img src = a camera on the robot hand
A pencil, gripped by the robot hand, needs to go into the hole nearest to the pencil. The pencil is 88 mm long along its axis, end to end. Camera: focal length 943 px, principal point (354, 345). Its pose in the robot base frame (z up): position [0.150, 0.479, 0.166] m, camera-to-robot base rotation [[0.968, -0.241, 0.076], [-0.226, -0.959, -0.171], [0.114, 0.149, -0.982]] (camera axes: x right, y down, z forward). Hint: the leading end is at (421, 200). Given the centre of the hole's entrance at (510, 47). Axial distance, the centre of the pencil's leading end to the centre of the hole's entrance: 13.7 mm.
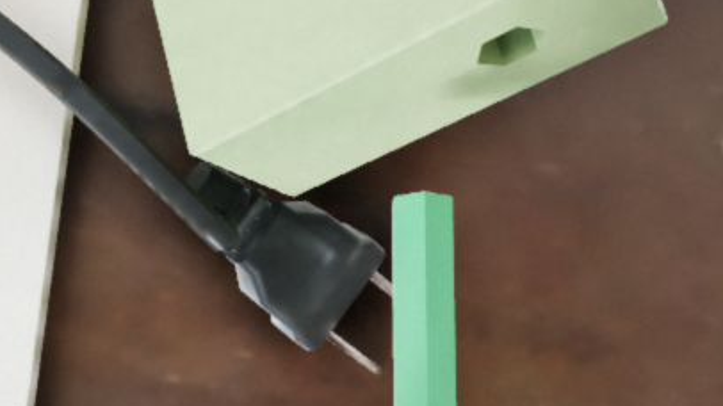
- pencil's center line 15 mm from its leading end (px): (423, 324)
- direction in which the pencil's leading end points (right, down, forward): [0.00, -0.99, 0.13]
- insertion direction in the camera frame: [-0.25, -0.94, 0.21]
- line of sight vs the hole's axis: 64 degrees
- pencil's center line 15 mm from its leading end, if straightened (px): (456, 318)
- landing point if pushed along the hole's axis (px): (391, 98)
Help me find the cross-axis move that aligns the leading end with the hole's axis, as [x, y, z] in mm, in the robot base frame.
[14.0, 2.3, 5.6]
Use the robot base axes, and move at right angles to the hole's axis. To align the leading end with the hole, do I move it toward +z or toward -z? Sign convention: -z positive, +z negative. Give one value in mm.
-5.6
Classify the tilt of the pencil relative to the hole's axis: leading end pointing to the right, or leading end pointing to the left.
right
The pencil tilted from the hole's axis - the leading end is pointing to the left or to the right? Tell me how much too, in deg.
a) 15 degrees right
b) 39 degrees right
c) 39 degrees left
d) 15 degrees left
a
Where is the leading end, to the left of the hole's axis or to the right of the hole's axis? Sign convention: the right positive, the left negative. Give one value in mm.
-15.1
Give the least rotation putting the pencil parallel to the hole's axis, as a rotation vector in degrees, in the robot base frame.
[-5, 5, 13]
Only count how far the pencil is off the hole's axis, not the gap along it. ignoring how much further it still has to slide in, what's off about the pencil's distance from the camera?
it's too far
